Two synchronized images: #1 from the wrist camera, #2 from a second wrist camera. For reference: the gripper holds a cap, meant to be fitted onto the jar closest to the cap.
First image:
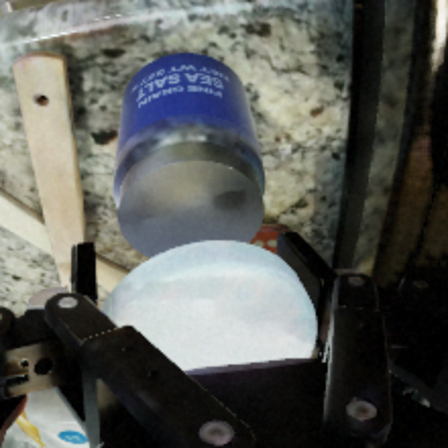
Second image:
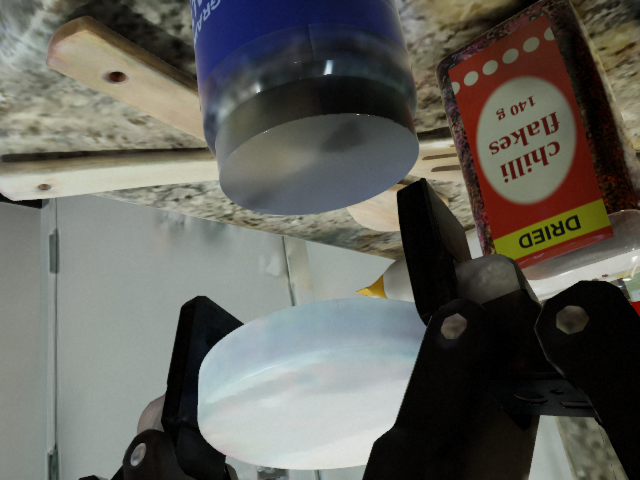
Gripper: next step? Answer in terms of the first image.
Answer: Swing the cap's rear end 9° left and 17° to the far side, pivoting on its leading end. Shift the cap 1.6 mm left and 9.5 mm to the far side. Then slide it straight on.
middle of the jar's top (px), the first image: (191, 219)
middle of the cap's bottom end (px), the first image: (202, 334)
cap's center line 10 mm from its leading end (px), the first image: (209, 356)
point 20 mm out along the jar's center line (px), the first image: (194, 258)
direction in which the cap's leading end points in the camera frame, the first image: [-0.03, -0.40, 0.92]
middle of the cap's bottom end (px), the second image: (339, 374)
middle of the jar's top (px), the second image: (320, 173)
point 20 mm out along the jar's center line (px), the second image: (332, 237)
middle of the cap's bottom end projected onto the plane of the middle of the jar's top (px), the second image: (302, 162)
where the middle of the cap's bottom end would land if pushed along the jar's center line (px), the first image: (194, 201)

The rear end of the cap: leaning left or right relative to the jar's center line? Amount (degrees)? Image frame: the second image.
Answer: 3° left

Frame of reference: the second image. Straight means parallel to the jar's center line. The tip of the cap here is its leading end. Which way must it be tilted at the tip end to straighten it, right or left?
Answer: left

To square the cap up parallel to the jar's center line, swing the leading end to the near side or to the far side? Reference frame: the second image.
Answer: near side

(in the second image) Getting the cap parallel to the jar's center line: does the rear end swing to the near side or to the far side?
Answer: far side
